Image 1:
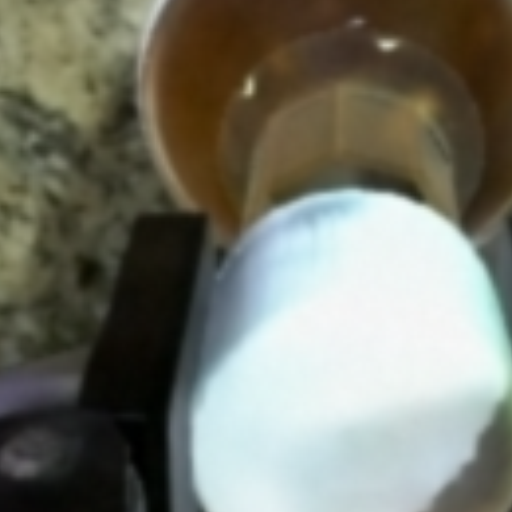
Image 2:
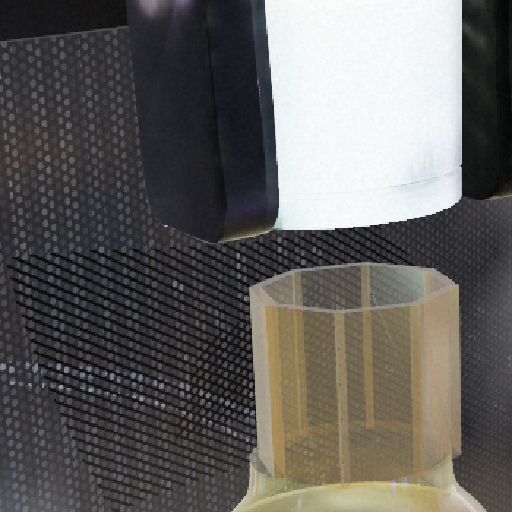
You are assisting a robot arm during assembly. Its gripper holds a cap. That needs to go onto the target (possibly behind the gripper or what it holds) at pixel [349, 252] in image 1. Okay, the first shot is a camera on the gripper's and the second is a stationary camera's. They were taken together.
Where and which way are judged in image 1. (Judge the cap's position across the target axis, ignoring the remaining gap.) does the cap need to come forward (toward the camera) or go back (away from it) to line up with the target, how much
forward, 3.3 mm

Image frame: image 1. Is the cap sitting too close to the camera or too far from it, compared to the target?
Too far

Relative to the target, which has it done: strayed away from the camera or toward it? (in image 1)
away
